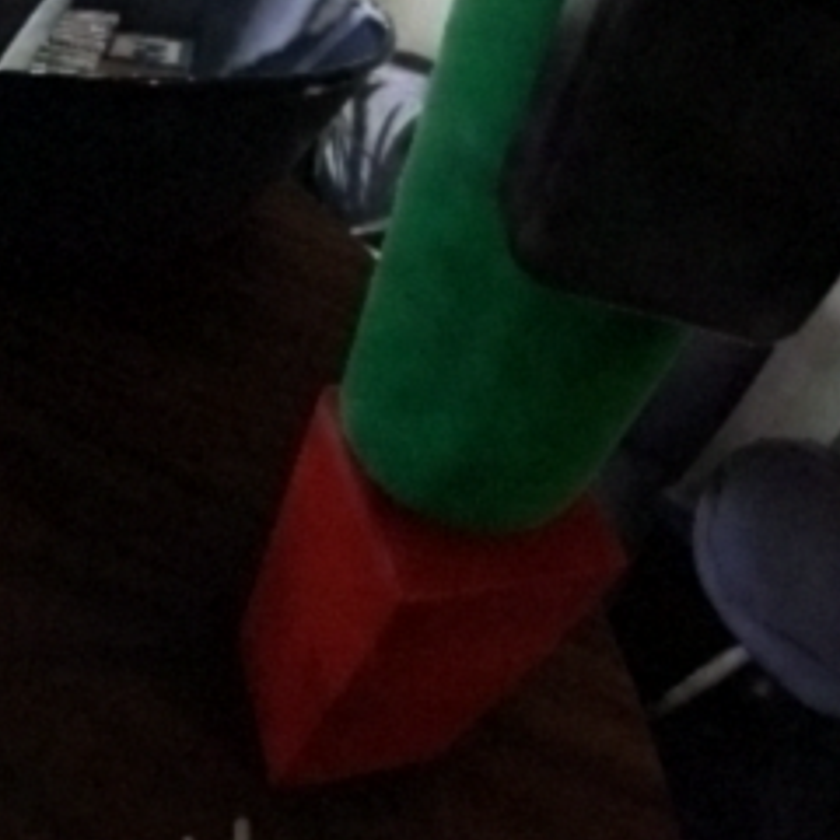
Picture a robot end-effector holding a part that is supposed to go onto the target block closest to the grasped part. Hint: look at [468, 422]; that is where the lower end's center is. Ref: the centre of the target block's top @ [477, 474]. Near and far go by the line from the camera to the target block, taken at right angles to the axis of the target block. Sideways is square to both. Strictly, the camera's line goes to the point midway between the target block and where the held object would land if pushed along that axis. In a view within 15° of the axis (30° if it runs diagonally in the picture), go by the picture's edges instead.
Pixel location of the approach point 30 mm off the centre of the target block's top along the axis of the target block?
[604, 248]
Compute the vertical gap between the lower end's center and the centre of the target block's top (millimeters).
3.9 mm
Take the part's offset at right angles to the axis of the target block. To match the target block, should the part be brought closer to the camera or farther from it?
Closer
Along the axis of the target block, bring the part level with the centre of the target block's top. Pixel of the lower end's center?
[455, 446]
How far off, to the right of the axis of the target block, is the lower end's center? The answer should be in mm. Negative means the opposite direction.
-3.7
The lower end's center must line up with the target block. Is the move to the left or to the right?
Right
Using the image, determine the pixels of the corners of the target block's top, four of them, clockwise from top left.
[320, 382], [529, 381], [634, 565], [401, 604]
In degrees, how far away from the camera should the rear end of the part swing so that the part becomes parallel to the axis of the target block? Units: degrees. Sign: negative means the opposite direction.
+7
